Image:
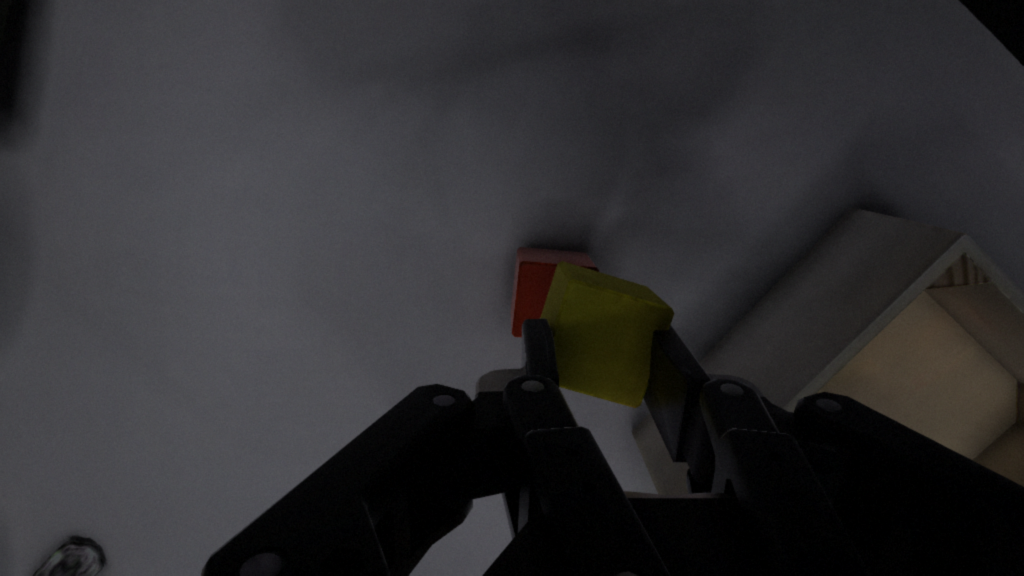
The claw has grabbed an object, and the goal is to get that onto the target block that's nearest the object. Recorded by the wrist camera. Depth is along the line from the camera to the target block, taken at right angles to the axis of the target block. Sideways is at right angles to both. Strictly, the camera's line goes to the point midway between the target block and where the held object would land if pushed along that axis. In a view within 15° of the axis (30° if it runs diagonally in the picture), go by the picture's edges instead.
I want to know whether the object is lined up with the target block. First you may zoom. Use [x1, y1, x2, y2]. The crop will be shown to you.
[470, 180, 710, 420]
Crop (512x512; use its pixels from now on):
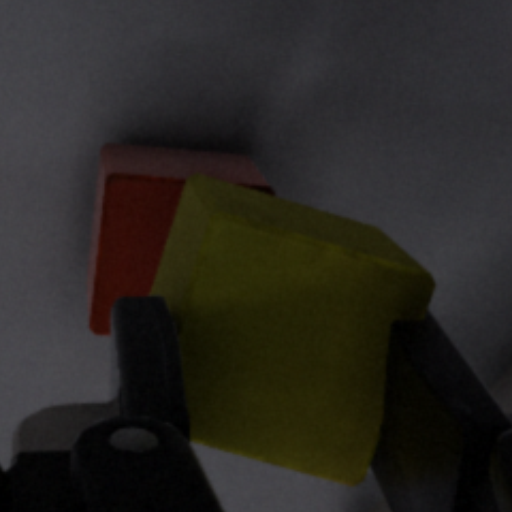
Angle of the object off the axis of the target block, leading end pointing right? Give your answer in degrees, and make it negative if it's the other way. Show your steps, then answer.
Leading end at [254, 294]
20 mm back along its center line: [278, 335]
If it were straight, that would be at [276, 339]
The difference has a component of 2.9 px right
At about 7.57 px/mm, that's 2.9 / 7.57 = 0.4 mm
Its tail end leans asin(0.4 / 20) = 1° that way, so its leading end points left
So: -1
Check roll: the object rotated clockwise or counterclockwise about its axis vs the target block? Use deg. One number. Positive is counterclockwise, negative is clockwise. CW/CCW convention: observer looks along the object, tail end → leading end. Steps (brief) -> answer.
Across its leading end, its midline runs from [222, 386] to [287, 199]
Matched to the target block, that would run from [242, 389] to [267, 195]
So it's rolled about 12° clockwise
So: -12
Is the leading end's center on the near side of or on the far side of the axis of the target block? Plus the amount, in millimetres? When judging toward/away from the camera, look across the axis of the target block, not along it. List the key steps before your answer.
Leading end at [254, 294], target block at [181, 262]
Gap along the axis ≈ 31.2 mm
Pushed straight on, it lands at [228, 239]
Its miss has a component of 4.4 px to the near side
Scale that way ≈ 5.58 px/mm
Offset = 4.4 / 5.58 = 0.8 mm
So: Near side, 0.8 mm
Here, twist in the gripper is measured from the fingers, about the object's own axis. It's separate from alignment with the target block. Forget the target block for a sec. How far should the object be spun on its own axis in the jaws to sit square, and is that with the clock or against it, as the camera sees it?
15 degrees against the clock
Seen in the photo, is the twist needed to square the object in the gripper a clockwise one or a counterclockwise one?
It's a counterclockwise twist.
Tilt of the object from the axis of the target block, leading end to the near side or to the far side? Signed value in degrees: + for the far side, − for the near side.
1
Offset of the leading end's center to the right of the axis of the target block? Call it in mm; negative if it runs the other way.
8.9
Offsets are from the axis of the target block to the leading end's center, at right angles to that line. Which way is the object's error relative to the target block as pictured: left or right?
Right
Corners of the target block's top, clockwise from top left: [104, 172], [277, 187], [255, 350], [88, 336]
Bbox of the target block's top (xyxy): [88, 172, 277, 350]
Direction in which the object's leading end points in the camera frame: [-0.03, -0.23, 0.97]
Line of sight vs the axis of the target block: 17°
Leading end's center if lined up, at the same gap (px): [200, 321]
